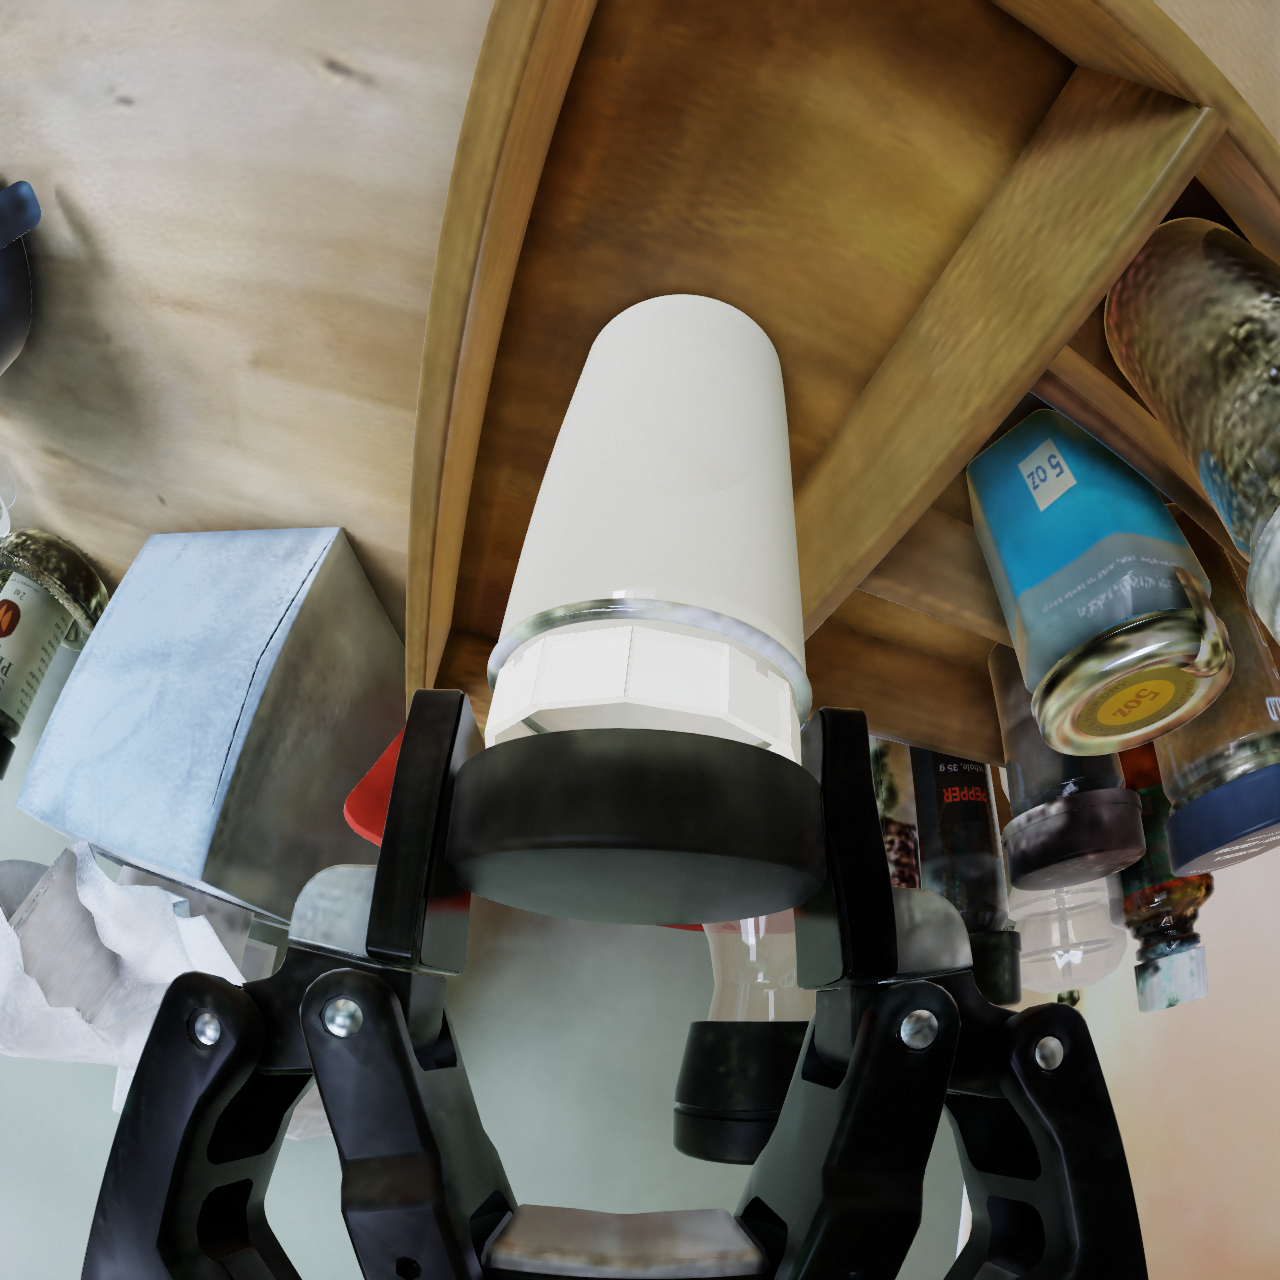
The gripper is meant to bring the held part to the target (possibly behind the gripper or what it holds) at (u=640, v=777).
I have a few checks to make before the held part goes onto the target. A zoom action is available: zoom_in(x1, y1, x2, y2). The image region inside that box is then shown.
zoom_in(310, 520, 970, 1180)
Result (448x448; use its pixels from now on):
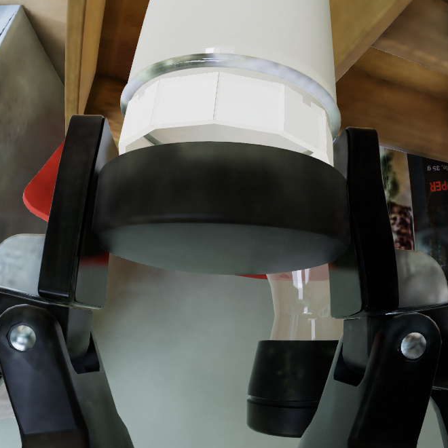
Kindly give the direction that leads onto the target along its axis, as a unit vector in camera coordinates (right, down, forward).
[0.09, -0.81, 0.58]
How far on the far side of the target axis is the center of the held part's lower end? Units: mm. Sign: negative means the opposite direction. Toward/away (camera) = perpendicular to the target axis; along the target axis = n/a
1.8
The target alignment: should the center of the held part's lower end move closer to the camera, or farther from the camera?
Closer
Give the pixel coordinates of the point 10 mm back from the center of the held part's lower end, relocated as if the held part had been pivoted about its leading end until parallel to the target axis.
x=218, y=240
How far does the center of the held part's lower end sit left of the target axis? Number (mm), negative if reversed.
0.0
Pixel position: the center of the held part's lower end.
x=222, y=193
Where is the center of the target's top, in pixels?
x=224, y=174
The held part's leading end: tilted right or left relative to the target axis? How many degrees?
4° left
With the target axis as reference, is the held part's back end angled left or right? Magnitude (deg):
4° right
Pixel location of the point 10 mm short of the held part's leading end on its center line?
x=221, y=240
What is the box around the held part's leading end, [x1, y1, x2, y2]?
[99, 138, 346, 225]
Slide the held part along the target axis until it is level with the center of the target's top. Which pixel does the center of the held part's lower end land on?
x=224, y=178
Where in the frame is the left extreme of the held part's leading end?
x=101, y=186
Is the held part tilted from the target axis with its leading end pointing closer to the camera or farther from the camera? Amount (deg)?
1° closer
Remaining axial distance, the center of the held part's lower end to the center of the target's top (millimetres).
3.5 mm
